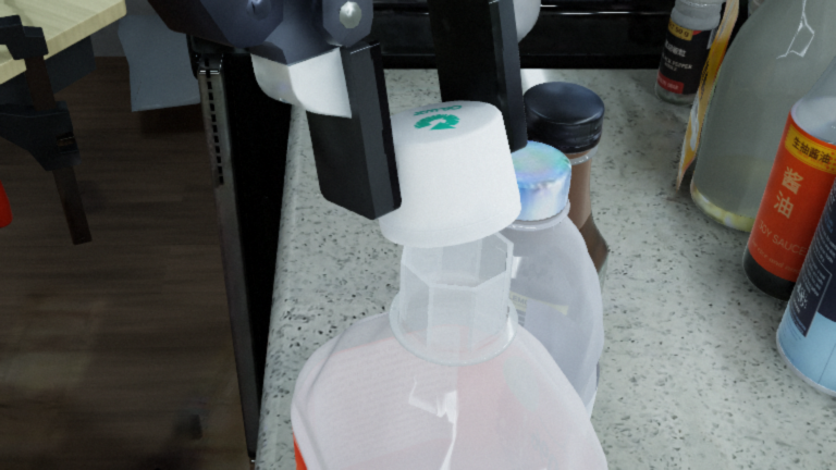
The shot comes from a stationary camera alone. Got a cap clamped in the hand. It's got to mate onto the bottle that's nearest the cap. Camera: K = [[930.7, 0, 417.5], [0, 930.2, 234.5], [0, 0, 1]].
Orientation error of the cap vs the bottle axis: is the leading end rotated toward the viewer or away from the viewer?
toward

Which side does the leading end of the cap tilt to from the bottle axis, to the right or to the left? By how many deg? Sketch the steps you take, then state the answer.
Leading end at [450, 217]
20 mm back along its center line: [435, 135]
If it were straight, that would be at [455, 145]
The difference has a component of 20.8 px to the left
At about 4.56 px/mm, that's 20.8 / 4.56 = 4.6 mm
Its back end leans asin(4.6 / 20) = 13° that way, so its leading end points to the right
Answer: 13 deg right

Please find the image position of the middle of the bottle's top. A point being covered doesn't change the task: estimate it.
[458, 252]

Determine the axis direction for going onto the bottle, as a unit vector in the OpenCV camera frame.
[-0.03, 0.77, 0.63]

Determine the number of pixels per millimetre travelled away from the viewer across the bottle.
2.7

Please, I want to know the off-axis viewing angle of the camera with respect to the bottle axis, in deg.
50

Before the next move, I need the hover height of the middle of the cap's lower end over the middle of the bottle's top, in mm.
10.4

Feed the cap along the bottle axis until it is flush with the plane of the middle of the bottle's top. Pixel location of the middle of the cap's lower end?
[448, 251]
